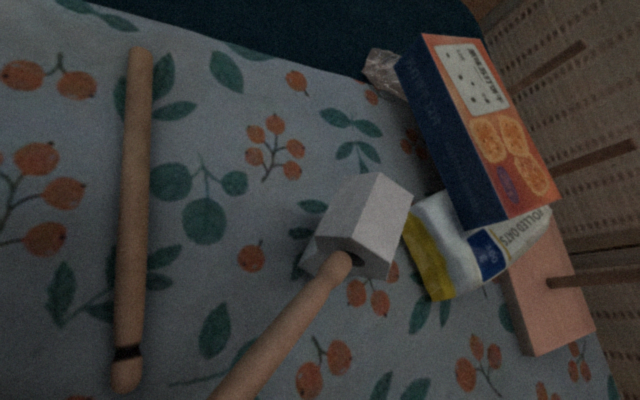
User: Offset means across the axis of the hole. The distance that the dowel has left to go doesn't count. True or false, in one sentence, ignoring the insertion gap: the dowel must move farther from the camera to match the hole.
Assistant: True, it must move farther from the camera.
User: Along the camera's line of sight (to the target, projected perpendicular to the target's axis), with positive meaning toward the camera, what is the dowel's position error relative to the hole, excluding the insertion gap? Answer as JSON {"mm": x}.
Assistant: {"mm": 14}
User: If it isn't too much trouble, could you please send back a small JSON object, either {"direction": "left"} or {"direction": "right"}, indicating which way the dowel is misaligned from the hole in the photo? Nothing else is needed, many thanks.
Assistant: {"direction": "left"}
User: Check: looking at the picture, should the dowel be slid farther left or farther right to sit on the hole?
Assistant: Farther right
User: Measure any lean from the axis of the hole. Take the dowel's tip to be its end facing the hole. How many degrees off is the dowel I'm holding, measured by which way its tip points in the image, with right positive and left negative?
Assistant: 14°
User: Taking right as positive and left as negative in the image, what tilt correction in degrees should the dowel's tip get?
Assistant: -14°
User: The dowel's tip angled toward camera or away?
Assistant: toward
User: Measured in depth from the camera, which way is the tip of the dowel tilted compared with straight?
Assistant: Toward the camera
